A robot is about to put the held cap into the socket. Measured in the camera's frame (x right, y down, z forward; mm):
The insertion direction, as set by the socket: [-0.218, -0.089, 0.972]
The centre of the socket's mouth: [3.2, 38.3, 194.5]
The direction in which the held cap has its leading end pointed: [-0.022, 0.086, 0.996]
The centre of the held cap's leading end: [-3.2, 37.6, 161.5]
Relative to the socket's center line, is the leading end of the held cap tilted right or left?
right
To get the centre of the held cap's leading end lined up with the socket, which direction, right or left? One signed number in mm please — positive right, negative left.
13.5
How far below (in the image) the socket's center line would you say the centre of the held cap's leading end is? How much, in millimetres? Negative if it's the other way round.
-3.7
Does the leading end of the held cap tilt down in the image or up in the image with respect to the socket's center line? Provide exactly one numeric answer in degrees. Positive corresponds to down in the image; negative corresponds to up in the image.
10.2
